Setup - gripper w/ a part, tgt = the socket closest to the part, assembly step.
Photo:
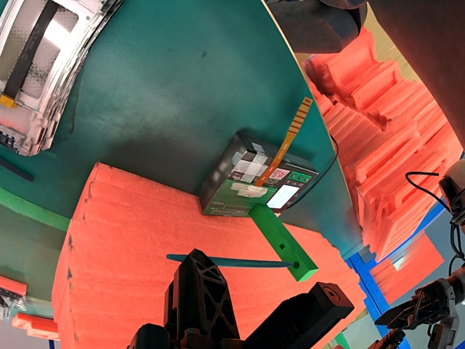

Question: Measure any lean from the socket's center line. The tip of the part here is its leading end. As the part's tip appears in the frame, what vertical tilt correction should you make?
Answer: Tip tilted up
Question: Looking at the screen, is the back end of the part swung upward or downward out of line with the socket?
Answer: upward
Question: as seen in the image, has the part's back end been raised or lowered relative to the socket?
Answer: it's been raised.
